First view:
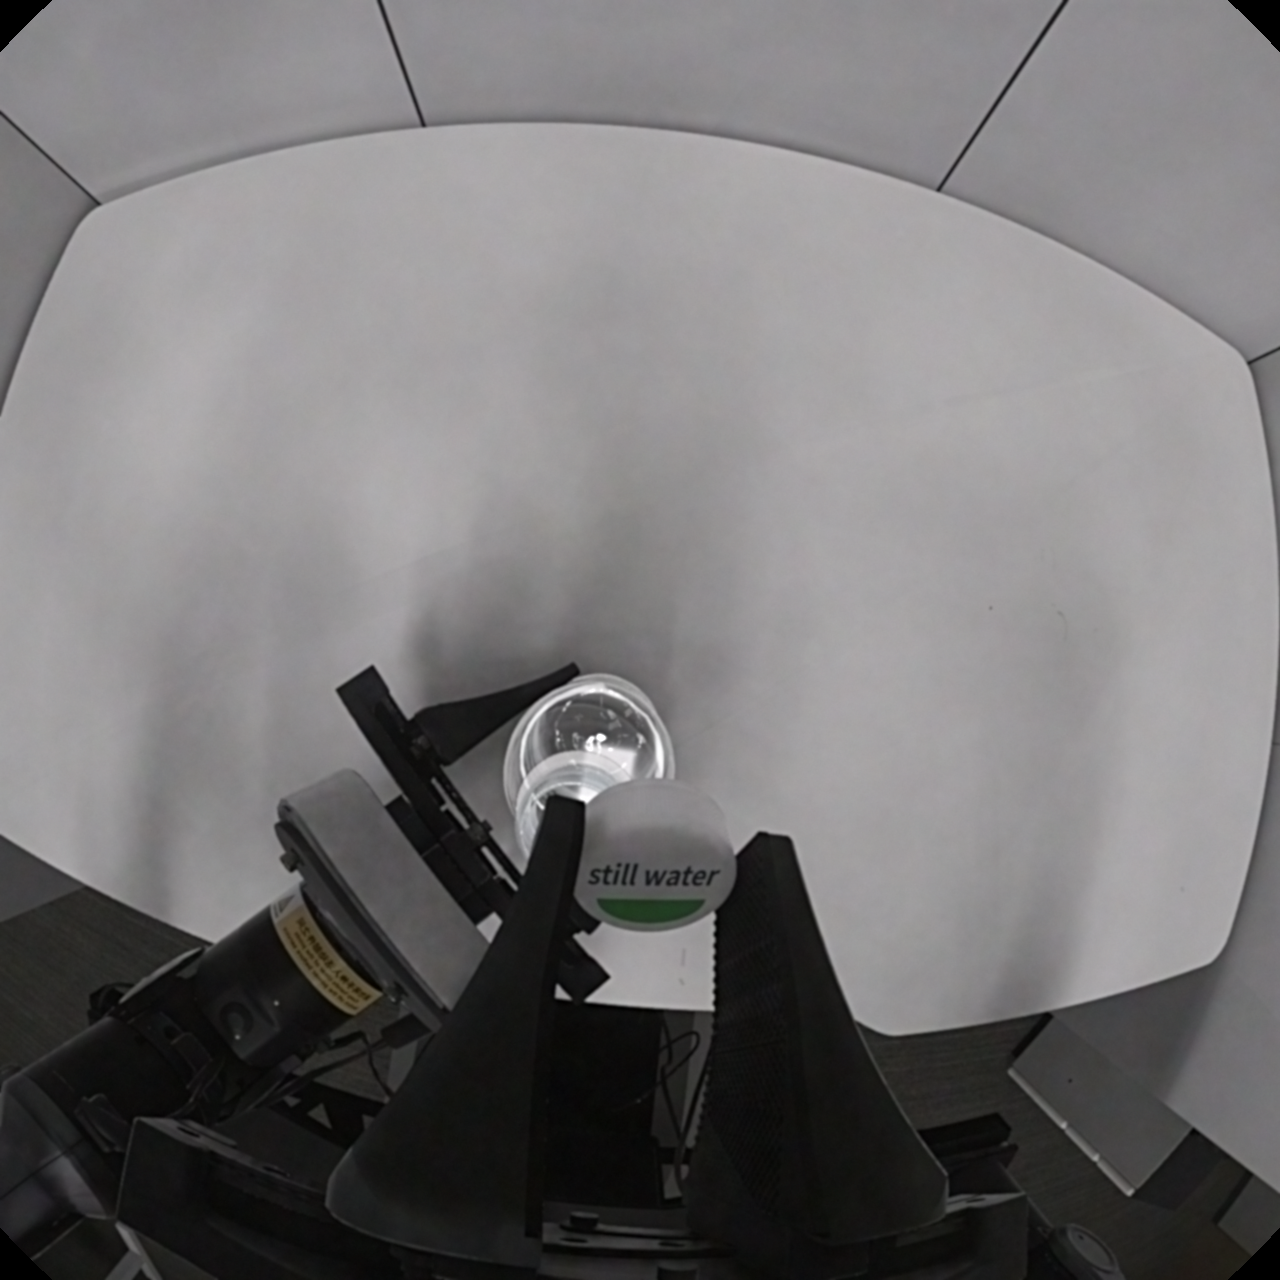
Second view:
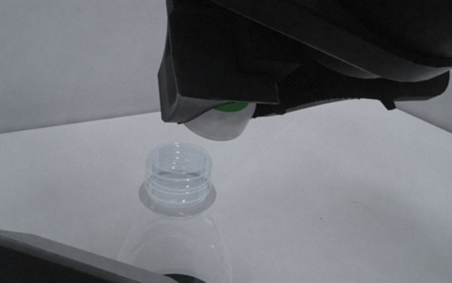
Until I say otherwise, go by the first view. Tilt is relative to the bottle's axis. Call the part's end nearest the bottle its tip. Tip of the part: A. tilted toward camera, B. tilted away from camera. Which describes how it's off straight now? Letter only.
A

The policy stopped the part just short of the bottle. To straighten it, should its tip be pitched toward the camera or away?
Its tip should be pitched away from the camera.

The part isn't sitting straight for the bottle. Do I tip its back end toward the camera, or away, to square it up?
Toward

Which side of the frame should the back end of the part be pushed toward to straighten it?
Left

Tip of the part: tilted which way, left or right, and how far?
2° to the left

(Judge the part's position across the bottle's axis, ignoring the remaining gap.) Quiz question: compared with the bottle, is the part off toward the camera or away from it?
Toward it

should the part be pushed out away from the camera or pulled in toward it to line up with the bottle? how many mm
pushed out away from the camera, 4 mm

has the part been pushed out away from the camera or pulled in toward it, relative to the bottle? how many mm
pulled in toward the camera, 4 mm

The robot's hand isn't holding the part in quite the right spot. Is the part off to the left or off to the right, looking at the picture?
It's off to the right.

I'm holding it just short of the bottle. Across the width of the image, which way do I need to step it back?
To the left.
